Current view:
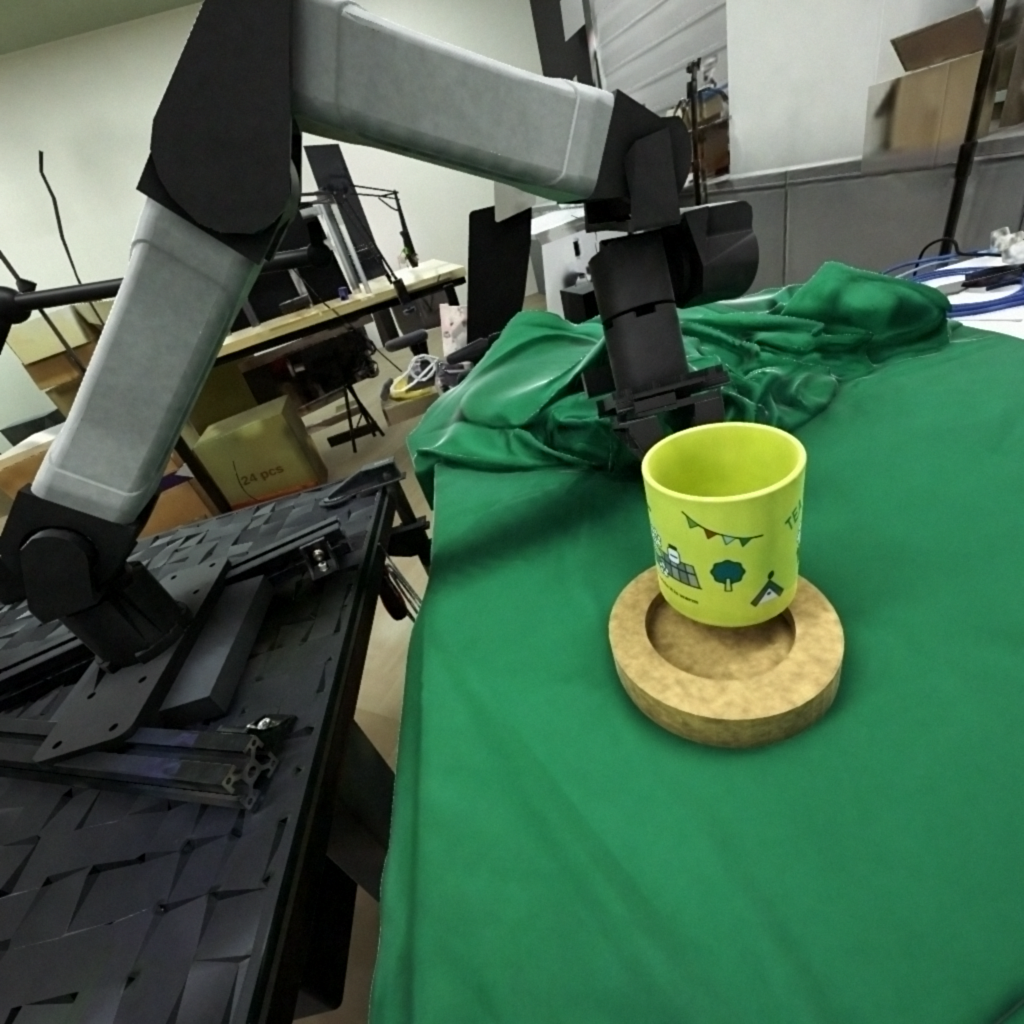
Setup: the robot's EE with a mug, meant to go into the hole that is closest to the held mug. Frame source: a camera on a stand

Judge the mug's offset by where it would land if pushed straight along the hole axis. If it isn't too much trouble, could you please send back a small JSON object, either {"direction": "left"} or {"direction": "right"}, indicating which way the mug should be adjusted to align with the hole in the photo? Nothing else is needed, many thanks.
{"direction": "left"}
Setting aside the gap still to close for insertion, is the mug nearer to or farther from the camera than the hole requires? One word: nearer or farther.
farther
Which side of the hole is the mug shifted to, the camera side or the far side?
The far side, 24.8 mm.
